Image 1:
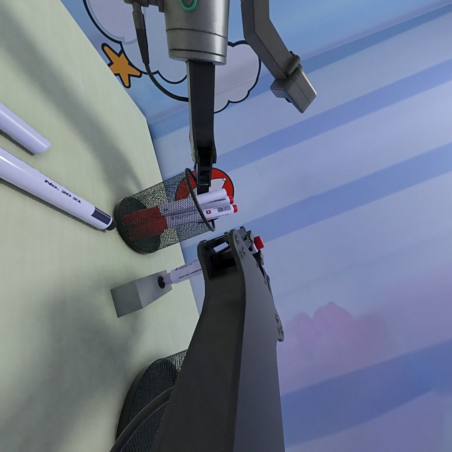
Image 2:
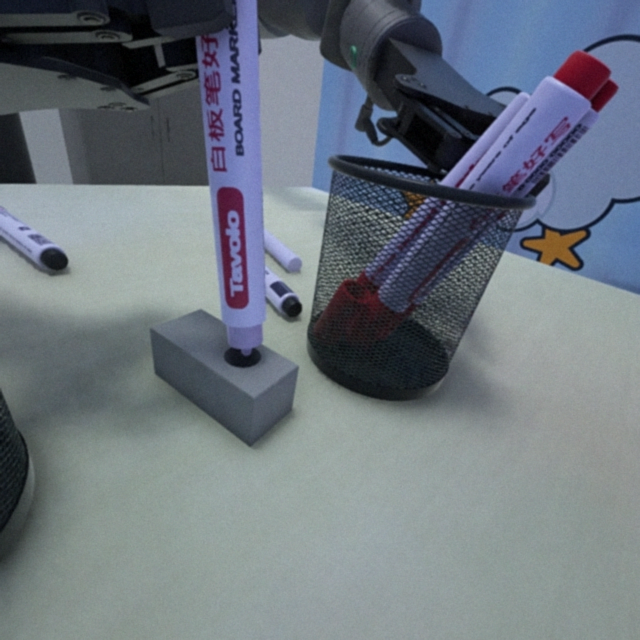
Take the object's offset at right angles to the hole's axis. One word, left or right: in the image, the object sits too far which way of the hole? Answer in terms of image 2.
right
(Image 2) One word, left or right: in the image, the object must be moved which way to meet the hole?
left
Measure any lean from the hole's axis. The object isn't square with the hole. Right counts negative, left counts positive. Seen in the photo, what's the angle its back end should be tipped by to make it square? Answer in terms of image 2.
-6°
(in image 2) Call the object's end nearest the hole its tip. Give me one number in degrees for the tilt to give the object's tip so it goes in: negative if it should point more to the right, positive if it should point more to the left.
+6°
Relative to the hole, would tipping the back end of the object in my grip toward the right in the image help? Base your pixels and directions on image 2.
Yes
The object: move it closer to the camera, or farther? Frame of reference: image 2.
Farther
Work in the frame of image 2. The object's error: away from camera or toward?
Toward the camera.
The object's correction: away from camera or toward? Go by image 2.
Away from the camera.
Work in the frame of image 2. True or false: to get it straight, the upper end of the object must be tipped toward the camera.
True
